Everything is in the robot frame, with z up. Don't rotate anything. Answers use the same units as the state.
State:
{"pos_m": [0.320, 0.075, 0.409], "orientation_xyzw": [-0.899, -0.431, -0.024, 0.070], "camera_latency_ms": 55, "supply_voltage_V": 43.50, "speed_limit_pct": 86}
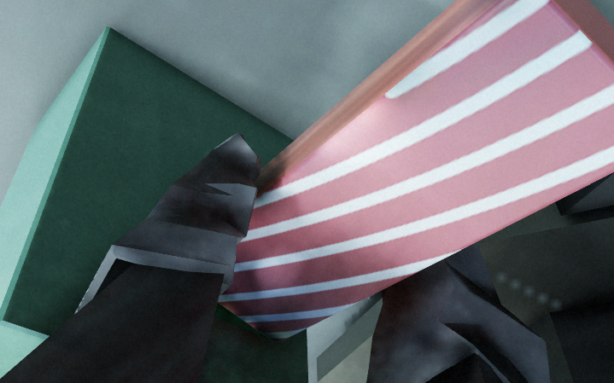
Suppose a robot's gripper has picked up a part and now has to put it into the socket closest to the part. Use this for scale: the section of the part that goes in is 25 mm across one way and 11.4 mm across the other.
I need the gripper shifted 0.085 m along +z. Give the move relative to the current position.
[0.000, 0.000, 0.085]
